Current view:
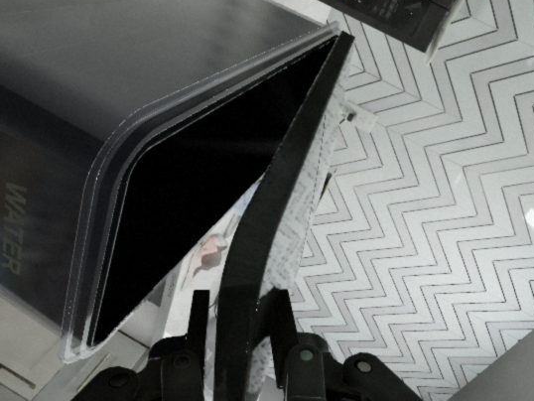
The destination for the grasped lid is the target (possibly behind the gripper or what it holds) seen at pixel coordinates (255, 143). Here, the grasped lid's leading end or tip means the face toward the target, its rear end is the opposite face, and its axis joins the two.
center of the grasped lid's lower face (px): [298, 176]
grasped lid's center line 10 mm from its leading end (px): [312, 180]
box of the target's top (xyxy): [74, 25, 346, 378]
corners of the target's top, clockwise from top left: [121, 145], [346, 25], [295, 143], [74, 378]
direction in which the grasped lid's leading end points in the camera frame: [-0.97, -0.22, 0.07]
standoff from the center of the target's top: 35.9 mm

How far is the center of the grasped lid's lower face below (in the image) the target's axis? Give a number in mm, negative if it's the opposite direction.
6.1

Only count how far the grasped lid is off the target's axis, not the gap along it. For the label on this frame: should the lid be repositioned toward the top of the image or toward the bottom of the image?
Top

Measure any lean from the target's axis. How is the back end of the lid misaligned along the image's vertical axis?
Tilted up

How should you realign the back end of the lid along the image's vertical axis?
Tilt it down

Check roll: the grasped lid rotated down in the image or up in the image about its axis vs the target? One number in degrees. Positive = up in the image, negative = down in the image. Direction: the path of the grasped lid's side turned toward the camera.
-4

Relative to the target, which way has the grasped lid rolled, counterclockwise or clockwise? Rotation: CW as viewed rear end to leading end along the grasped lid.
counterclockwise

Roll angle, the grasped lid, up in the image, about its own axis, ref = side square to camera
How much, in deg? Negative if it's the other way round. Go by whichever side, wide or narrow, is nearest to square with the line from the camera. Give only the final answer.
-34
